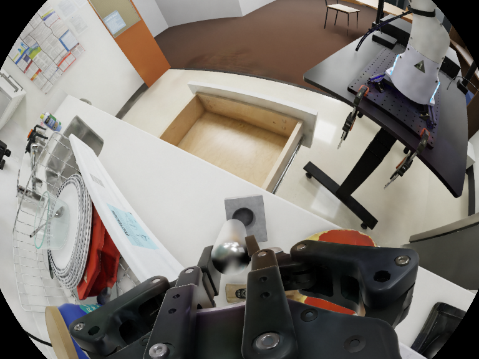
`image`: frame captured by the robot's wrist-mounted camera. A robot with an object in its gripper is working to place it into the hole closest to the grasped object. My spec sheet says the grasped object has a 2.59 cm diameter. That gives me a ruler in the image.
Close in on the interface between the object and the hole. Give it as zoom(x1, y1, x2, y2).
zoom(170, 180, 270, 280)
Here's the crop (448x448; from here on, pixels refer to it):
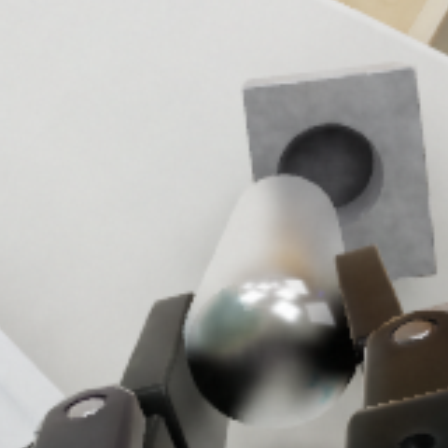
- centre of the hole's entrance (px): (330, 176)
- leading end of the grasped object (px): (284, 225)
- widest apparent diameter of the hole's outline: 107 px
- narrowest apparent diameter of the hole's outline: 104 px
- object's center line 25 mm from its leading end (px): (282, 249)
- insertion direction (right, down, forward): [-0.04, 0.05, 1.00]
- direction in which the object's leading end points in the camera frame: [-0.01, 0.07, 1.00]
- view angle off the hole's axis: 10 degrees

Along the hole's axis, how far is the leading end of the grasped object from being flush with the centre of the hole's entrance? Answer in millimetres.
Unclear from nearly end-on: probably 7 to 30 mm. A look from the side would help.
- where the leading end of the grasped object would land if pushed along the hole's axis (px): (284, 211)
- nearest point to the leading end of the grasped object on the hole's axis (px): (334, 188)

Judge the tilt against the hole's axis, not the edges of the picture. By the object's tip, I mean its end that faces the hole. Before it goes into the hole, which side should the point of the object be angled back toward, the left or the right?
It should be angled back toward the left.

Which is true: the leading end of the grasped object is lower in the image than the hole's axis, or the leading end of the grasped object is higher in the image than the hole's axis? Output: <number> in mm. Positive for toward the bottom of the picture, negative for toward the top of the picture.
9.3
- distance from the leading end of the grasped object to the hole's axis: 15.3 mm
